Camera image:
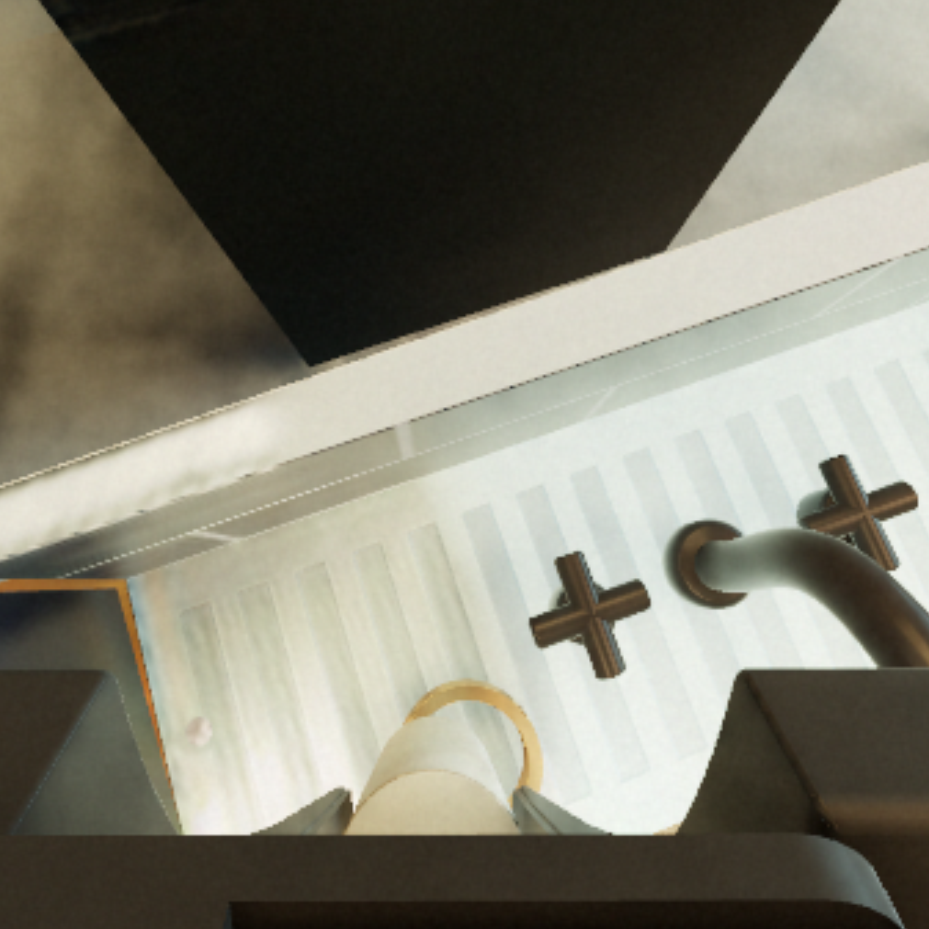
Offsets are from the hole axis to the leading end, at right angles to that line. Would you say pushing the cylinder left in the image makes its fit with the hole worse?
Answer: Yes
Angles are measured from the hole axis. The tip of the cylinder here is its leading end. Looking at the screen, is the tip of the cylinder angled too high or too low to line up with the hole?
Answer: Too low
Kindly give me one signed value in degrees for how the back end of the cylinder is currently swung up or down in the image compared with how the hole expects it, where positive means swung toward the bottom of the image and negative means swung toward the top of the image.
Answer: -3°
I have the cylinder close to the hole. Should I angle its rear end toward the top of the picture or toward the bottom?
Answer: Bottom
